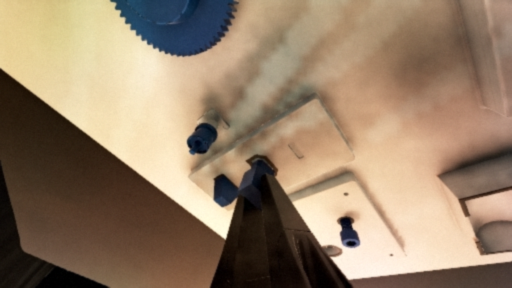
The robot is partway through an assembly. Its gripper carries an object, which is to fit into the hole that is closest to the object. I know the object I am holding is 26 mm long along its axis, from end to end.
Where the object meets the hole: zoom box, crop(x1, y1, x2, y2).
crop(220, 130, 320, 230)
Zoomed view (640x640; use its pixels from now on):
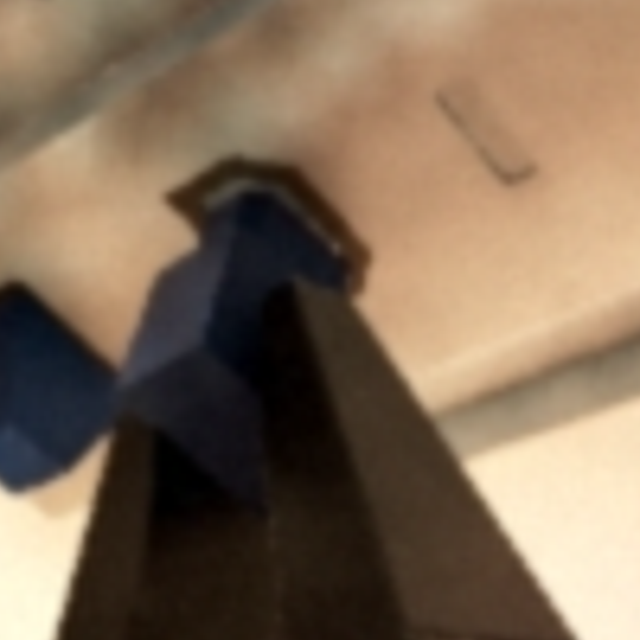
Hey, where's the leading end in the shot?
[285, 243]
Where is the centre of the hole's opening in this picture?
[279, 239]
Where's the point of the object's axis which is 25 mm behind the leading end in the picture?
[238, 426]
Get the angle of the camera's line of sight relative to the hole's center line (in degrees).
42°
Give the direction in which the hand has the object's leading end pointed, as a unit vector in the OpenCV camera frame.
[0.21, -0.56, 0.80]
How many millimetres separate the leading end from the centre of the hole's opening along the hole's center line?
3.3 mm
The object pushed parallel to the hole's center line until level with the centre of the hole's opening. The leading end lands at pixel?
[289, 224]
